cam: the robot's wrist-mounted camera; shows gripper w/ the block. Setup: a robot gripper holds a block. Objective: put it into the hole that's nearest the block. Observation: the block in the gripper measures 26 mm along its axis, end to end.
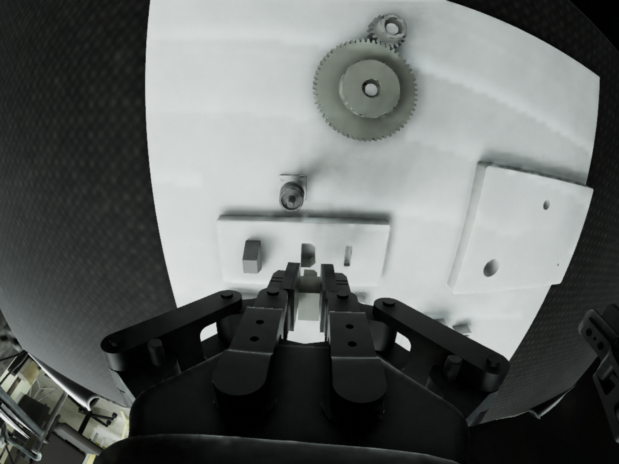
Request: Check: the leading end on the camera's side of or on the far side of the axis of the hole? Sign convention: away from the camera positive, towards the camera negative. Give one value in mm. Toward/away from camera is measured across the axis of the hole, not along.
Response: 7.9

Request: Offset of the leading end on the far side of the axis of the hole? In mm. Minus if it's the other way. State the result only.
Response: 7.9

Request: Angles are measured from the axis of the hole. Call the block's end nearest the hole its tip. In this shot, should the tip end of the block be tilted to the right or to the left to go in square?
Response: It should be tilted to the left.

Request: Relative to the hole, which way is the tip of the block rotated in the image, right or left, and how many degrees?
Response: Right, 3.3 degrees

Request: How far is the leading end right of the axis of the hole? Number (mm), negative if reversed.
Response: 0.7

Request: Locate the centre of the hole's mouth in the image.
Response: [308, 255]

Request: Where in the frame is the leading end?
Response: [310, 280]

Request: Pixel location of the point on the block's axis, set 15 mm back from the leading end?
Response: [309, 295]

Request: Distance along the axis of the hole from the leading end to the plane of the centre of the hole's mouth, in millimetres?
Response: 18.2 mm

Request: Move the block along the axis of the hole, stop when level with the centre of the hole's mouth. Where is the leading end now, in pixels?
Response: [309, 265]

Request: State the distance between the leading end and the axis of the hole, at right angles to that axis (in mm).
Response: 7.9
